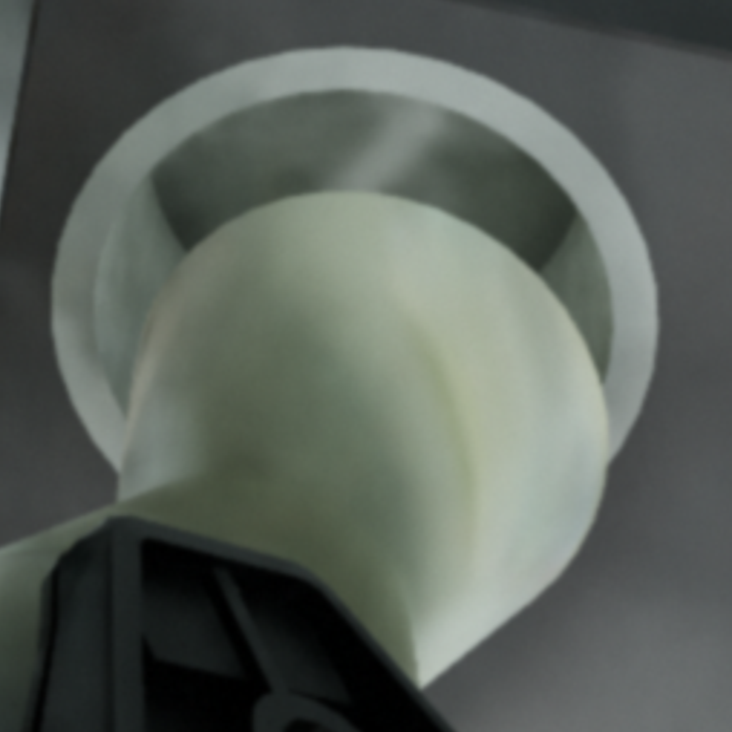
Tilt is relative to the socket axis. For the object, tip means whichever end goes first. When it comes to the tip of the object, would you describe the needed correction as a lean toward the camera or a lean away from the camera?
Toward
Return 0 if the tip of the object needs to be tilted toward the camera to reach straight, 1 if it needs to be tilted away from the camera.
0
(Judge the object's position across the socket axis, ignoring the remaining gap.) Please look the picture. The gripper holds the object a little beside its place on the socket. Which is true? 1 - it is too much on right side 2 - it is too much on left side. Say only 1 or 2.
1
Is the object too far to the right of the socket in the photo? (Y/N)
Y
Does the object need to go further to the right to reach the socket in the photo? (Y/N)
N
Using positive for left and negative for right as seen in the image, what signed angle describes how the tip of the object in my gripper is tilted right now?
-12°
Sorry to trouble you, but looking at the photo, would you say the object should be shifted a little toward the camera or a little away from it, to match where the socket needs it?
toward
